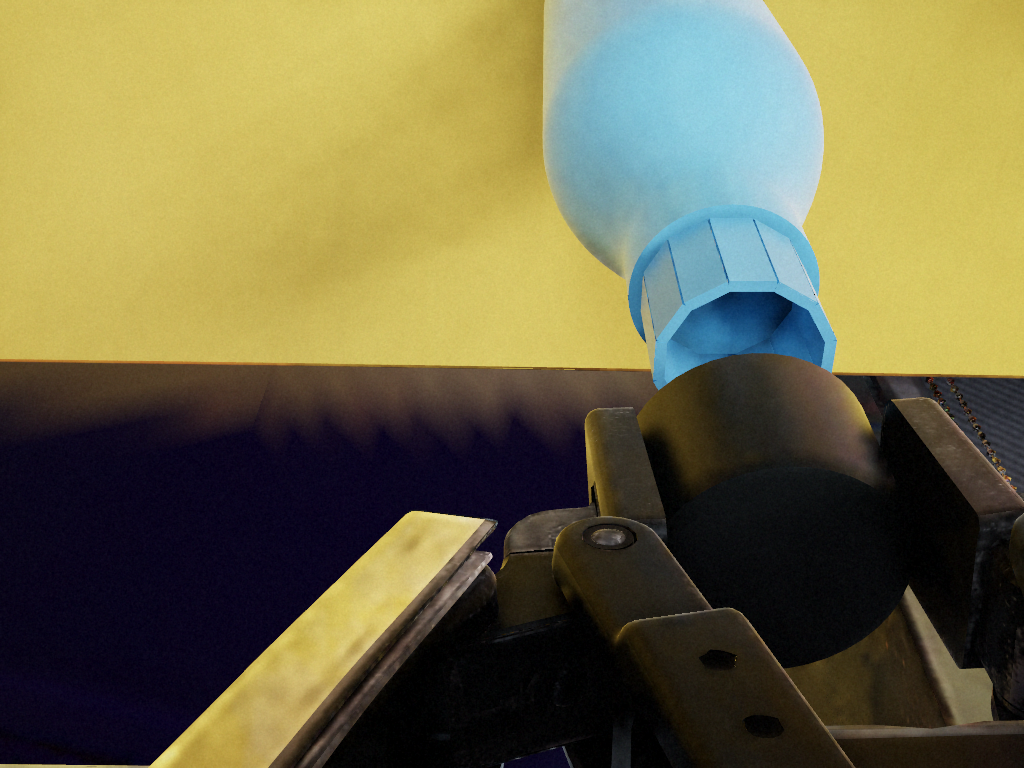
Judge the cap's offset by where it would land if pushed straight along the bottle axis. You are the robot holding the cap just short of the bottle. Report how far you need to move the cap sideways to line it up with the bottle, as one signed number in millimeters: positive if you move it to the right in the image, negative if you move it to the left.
+4.1 mm
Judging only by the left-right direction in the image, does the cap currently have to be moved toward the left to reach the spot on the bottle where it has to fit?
No
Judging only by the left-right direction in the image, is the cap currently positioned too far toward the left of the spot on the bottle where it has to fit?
Yes
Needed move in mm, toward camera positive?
-1.8 mm
